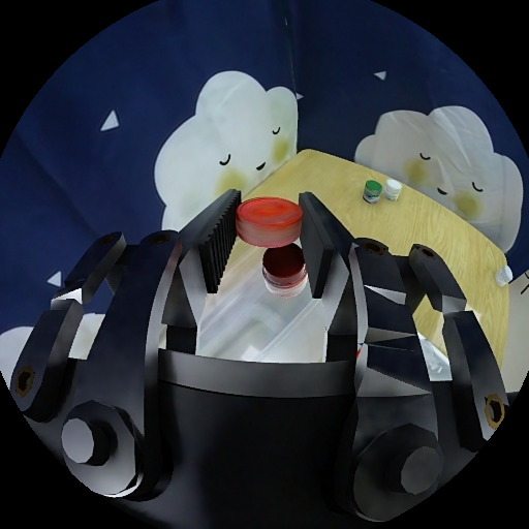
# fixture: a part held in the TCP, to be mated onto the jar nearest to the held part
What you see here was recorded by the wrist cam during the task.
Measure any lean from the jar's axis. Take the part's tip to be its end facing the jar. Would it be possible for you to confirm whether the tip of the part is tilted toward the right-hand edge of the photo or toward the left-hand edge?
It is tilted toward the left-hand edge.
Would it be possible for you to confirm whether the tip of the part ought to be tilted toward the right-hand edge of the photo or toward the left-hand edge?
It ought to be tilted toward the right-hand edge.
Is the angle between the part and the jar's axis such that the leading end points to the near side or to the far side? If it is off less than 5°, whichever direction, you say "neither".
near side
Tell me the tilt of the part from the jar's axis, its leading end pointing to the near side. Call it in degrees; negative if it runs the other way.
17.5
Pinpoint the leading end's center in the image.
(268, 229)
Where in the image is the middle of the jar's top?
(283, 258)
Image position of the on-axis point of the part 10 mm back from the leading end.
(268, 211)
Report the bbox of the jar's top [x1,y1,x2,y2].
[262, 241, 305, 278]
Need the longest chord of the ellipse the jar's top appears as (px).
43 px
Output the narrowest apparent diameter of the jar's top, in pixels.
36 px
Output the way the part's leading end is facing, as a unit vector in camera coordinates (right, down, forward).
[-0.01, 0.74, 0.67]
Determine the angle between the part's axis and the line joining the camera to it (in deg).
58.5°
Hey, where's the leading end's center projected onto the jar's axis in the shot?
(280, 227)
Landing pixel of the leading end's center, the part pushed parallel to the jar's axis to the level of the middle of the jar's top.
(274, 259)
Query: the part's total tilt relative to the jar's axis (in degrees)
20.0°
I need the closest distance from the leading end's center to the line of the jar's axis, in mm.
6.3 mm
